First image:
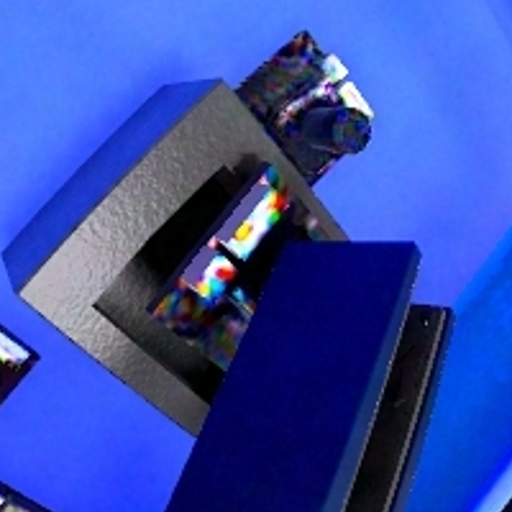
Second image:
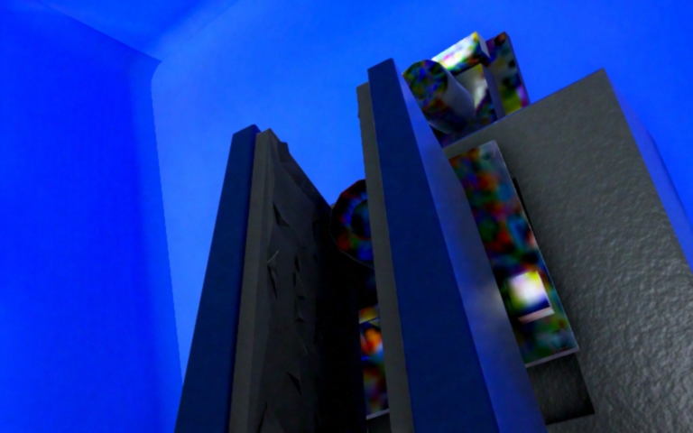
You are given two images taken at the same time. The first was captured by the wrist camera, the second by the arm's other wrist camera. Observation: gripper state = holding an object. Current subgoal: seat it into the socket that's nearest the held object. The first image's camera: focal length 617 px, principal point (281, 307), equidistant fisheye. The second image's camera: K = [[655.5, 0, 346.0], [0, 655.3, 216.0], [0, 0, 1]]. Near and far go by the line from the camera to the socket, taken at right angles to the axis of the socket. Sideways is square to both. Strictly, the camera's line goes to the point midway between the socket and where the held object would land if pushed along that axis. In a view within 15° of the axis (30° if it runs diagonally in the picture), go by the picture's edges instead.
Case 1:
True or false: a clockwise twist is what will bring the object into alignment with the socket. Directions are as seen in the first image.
True
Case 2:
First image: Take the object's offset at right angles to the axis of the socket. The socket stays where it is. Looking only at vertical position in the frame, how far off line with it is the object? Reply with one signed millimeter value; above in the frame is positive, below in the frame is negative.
+6.0 mm
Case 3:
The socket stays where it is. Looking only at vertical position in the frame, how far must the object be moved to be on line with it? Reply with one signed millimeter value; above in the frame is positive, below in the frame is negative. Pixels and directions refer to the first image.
-6.0 mm
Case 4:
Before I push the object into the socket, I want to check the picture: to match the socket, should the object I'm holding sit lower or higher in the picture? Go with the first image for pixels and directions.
lower
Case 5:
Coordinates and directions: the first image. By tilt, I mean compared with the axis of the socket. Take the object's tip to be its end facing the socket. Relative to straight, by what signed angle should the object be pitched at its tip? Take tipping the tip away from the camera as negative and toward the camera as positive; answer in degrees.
-12°
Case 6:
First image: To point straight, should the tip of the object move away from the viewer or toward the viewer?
away
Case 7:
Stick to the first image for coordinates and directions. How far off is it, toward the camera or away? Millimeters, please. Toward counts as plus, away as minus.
-3.7 mm
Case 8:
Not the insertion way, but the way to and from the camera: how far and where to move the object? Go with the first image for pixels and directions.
3.7 mm closer to the camera
